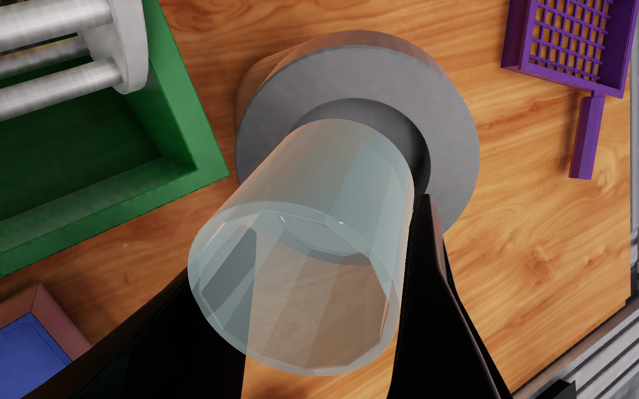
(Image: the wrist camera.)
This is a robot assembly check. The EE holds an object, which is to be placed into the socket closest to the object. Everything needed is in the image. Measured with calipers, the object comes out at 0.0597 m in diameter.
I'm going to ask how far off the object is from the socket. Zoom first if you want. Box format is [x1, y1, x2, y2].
[210, 10, 540, 340]
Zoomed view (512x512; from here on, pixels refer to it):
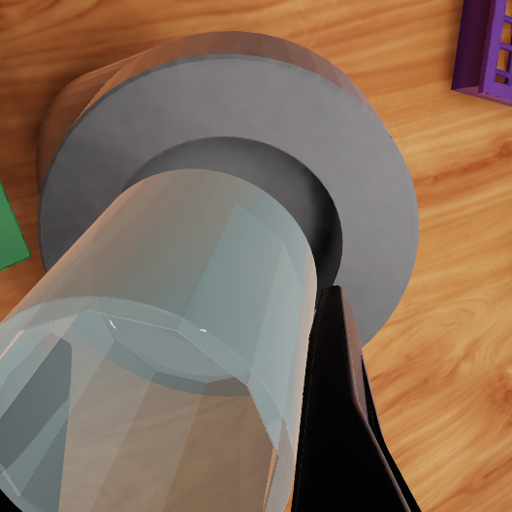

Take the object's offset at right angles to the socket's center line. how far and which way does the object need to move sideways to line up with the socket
5.3 mm right

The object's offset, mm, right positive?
-5.3 mm

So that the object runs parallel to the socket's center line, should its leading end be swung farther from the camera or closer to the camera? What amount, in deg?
closer, 2°

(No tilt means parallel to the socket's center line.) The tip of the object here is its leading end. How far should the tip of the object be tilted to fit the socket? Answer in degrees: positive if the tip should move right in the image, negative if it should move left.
-9°

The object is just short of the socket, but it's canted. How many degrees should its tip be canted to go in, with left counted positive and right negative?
+9°

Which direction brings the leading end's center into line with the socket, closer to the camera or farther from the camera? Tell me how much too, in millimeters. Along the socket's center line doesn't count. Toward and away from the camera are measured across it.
closer, 2.4 mm
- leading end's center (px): [199, 280]
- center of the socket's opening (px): [222, 251]
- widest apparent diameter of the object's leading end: 231 px
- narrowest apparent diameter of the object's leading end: 201 px
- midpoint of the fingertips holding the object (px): [152, 308]
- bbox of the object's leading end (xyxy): [90, 168, 317, 375]
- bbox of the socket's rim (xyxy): [106, 136, 342, 346]
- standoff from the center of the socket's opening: 12.8 mm
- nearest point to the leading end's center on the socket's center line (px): [220, 274]
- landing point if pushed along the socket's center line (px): [202, 257]
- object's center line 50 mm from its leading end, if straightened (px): [183, 407]
